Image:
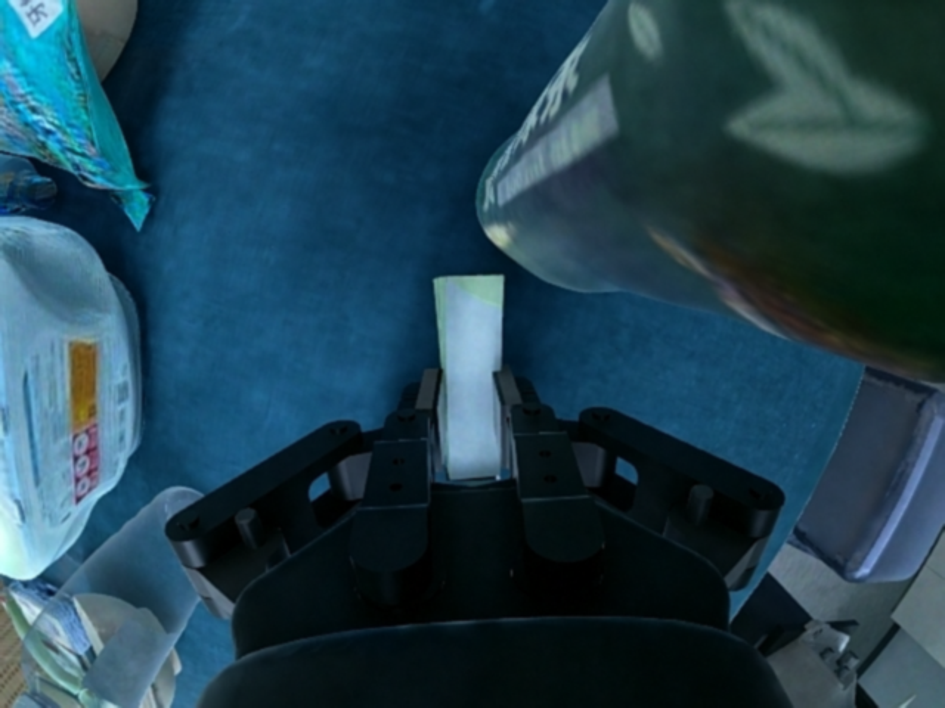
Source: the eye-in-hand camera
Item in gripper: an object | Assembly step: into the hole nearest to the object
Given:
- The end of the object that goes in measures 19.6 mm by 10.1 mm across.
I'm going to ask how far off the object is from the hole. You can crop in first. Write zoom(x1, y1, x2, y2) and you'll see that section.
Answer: zoom(390, 300, 630, 540)
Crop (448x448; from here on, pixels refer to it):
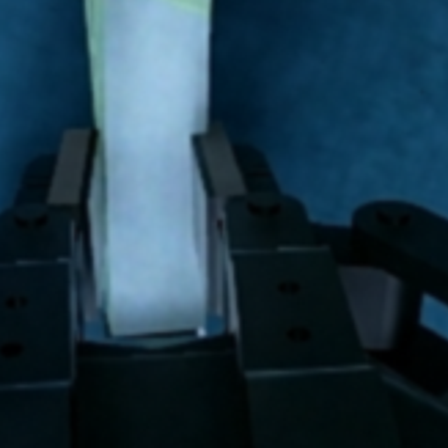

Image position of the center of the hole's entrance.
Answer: (153,324)

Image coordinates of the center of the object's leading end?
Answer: (155,323)

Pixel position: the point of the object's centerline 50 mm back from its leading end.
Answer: (151,87)

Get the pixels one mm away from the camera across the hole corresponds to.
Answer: 2.1

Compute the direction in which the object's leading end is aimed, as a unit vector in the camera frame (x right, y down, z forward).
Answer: [0.01, 0.98, 0.20]

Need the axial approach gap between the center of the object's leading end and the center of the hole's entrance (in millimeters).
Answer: 4.0 mm

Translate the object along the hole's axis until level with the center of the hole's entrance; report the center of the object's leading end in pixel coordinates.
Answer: (155,340)

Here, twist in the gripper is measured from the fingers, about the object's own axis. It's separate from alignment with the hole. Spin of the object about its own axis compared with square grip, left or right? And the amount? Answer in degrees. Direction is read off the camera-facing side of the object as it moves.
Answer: Right, 7°

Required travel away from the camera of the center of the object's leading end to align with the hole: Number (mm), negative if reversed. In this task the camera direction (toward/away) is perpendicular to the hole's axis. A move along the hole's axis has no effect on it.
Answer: +7.4

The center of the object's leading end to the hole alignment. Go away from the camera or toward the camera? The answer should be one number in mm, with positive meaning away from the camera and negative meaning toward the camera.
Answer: +7.4

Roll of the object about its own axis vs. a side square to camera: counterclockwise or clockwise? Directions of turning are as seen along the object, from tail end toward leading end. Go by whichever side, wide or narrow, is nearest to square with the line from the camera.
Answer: Counterclockwise

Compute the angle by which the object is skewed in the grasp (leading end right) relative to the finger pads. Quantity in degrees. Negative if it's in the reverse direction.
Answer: -2

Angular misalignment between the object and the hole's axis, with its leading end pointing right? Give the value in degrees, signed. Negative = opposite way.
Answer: +1
